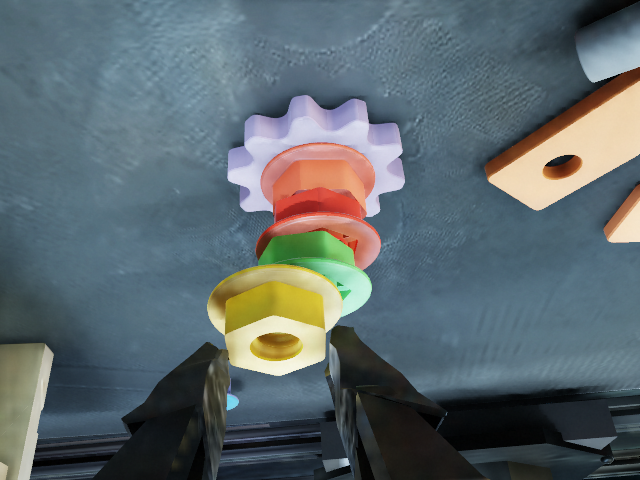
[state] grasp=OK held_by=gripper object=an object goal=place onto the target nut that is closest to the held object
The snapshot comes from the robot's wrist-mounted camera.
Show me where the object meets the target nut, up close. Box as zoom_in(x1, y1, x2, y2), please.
zoom_in(100, 90, 490, 480)
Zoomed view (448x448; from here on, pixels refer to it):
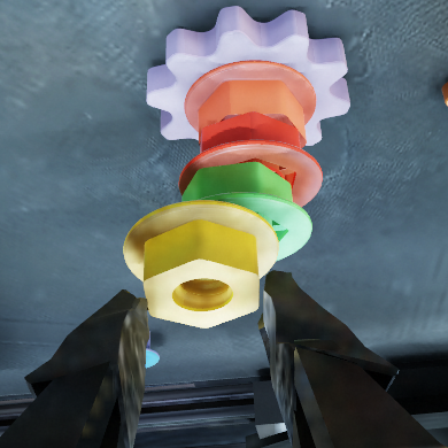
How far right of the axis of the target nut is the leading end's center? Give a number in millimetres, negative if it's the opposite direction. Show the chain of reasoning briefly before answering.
Leading end at (201, 247), target nut at (238, 237)
Gap along the axis ≈ 4.1 mm
Pushed straight on, it lands at (201, 231)
Its miss has a component of 36.8 px left
Scale that way ≈ 4.36 px/mm
Offset = 36.8 / 4.36 = 8.4 mm
Final answer: -8.4
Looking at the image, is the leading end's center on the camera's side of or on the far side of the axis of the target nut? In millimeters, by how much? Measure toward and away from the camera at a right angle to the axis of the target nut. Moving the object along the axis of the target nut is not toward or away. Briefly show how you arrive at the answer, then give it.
Leading end at (201, 247), target nut at (238, 237)
Gap along the axis ≈ 4.1 mm
Pushed straight on, it lands at (201, 231)
Its miss has a component of 7.9 px towards the camera
Scale that way ≈ 2.06 px/mm
Offset = 7.9 / 2.06 = 3.8 mm
Final answer: 3.8 mm to the camera's side
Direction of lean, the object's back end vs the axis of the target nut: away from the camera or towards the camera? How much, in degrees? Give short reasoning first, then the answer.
If it were straight, the object would be seen about 63° from end-on
It's seen about 54° from end-on
Its back end leans 63 - 54 = 9° towards the camera, so its leading end points away from the camera
Final answer: 9° towards
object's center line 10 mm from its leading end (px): (202, 285)
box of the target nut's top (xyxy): [163, 199, 312, 269]
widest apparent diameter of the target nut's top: 149 px
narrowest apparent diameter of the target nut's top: 70 px
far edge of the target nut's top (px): (238, 269)
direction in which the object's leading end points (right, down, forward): [-0.07, -0.74, 0.67]
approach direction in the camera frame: [-0.06, -0.84, 0.55]
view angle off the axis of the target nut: 62°
